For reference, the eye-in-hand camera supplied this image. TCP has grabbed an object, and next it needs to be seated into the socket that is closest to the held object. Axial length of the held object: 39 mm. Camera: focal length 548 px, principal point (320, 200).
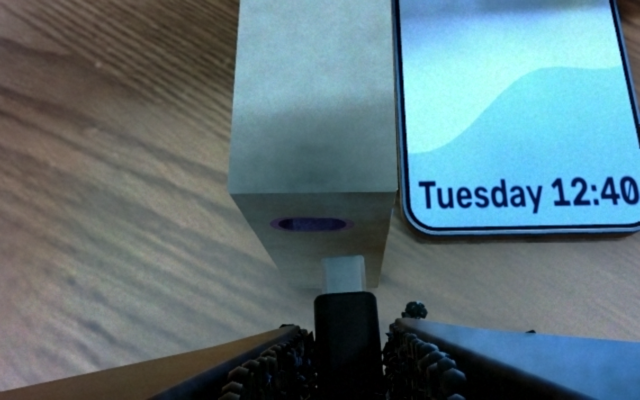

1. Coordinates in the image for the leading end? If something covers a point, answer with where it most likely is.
(342, 257)
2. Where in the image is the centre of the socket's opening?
(312, 224)
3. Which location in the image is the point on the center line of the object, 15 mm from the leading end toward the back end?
(347, 336)
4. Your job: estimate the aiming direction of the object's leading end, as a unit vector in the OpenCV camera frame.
[-0.05, -0.91, 0.42]
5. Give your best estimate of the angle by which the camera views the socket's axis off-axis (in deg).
73
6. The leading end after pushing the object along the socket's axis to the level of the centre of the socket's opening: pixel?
(341, 229)
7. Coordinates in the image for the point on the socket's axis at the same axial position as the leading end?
(311, 253)
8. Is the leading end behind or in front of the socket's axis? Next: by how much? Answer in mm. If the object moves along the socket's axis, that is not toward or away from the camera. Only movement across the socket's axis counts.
3 mm behind
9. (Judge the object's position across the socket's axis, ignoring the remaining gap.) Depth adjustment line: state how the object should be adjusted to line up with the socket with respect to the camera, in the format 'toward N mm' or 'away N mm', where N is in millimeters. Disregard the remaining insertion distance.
toward 3 mm
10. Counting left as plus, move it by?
6 mm
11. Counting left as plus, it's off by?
-6 mm
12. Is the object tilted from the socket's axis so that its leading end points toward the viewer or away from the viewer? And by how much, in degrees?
6° away
